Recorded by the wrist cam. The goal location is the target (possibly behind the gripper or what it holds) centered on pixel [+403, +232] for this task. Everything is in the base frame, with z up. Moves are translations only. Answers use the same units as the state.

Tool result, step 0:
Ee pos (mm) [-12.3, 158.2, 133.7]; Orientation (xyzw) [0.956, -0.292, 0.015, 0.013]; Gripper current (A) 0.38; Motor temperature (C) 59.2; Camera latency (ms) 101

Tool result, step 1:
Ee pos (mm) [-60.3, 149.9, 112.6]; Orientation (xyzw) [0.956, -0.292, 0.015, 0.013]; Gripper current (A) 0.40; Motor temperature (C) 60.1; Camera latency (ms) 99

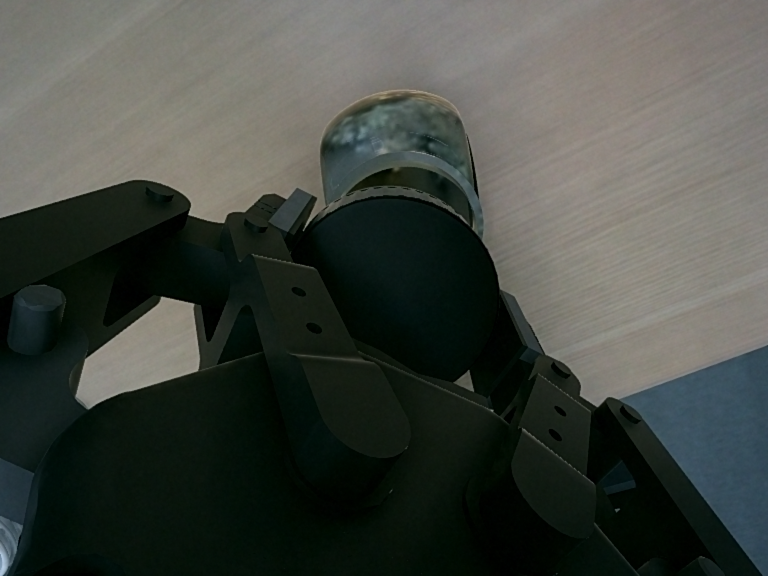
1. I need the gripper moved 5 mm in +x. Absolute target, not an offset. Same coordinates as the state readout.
[-55.3, 149.9, 112.6]
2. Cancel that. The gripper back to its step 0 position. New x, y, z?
[-12.3, 158.2, 133.7]
